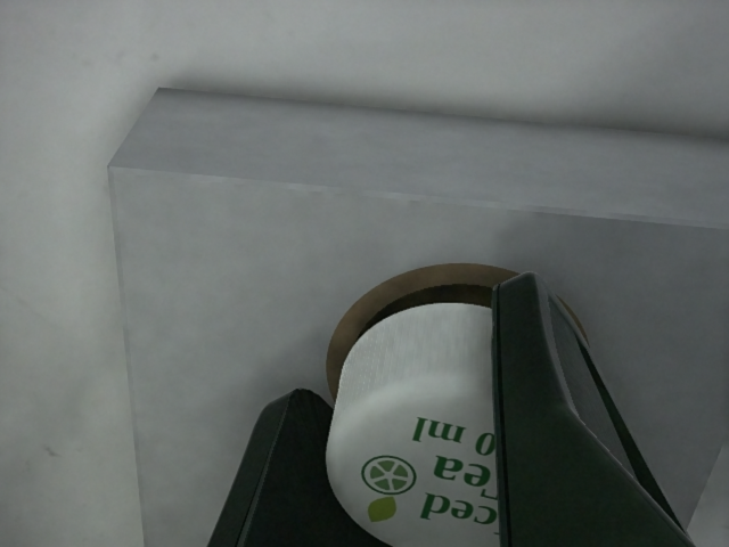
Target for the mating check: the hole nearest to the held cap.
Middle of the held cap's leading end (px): x=454, y=396
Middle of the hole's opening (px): x=457, y=373
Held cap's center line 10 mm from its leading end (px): x=450, y=450
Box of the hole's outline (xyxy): [349, 284, 566, 450]
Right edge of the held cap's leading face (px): x=572, y=397
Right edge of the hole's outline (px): x=567, y=368
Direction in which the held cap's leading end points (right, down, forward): [0.13, -0.54, 0.83]
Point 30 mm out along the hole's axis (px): x=467, y=540
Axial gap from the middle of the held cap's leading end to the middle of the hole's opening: 10.4 mm
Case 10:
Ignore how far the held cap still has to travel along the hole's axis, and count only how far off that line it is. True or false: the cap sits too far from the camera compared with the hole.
False
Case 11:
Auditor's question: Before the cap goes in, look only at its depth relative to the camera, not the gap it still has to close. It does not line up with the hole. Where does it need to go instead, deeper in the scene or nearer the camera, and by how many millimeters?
Deeper in the scene, 4.8 mm
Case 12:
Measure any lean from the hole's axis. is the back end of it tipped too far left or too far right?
left
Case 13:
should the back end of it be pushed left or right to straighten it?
right
